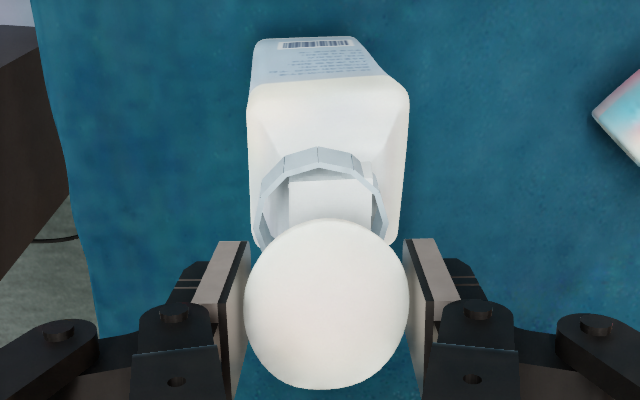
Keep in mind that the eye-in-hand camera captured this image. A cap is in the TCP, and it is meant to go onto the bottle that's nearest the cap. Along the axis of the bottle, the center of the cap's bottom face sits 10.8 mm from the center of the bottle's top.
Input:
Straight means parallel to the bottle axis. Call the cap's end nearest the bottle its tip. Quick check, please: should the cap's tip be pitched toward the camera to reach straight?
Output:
Yes

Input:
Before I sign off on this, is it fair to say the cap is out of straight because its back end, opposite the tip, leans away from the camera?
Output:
No

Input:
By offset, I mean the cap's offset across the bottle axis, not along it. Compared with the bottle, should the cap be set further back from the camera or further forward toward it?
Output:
Further forward

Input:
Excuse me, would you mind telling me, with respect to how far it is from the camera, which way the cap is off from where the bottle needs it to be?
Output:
Too far from the camera

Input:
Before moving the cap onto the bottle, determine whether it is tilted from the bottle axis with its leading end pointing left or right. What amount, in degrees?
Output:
0°

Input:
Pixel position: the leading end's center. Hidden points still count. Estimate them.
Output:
[325, 298]

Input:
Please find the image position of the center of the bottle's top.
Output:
[321, 224]

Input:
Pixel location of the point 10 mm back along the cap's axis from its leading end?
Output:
[326, 306]

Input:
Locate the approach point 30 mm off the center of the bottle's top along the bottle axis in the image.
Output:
[325, 290]

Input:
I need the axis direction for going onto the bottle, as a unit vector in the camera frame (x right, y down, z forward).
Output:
[-0.02, -0.40, 0.92]

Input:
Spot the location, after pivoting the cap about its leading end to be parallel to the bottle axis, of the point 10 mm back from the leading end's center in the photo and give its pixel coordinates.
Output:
[327, 322]

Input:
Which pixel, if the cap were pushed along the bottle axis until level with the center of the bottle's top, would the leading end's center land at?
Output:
[324, 275]

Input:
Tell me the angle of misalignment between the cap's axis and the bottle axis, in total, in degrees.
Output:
22°
